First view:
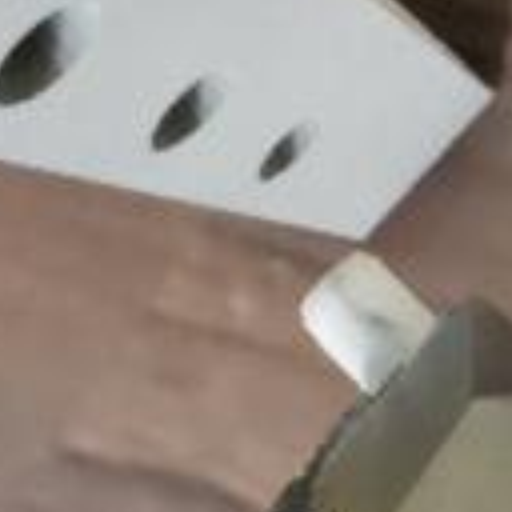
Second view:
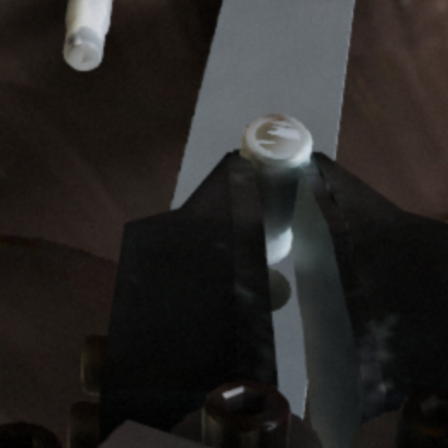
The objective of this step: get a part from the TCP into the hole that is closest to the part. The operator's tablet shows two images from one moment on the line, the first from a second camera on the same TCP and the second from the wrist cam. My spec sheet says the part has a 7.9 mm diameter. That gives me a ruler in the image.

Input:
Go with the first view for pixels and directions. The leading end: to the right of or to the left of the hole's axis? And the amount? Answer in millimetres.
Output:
1.7 mm left
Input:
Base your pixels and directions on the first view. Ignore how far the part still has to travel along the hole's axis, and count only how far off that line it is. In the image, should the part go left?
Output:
No
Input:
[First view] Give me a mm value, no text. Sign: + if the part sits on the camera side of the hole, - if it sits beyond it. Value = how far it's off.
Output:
9.7
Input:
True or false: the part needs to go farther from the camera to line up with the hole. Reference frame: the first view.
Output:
True
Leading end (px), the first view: (333, 284)
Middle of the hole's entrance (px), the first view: (192, 109)
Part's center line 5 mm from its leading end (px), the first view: (383, 336)
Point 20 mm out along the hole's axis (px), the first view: (371, 289)
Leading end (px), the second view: (263, 245)
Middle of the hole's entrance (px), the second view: (260, 289)
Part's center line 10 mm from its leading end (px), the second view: (270, 192)
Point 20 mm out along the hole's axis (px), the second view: (271, 189)
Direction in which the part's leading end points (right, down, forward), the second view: [-0.01, 0.58, 0.82]
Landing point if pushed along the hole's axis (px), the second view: (252, 342)
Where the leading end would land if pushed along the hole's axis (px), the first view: (147, 95)
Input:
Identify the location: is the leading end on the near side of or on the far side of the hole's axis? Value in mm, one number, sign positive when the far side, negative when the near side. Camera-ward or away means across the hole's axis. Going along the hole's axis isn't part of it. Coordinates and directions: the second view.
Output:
-9.8
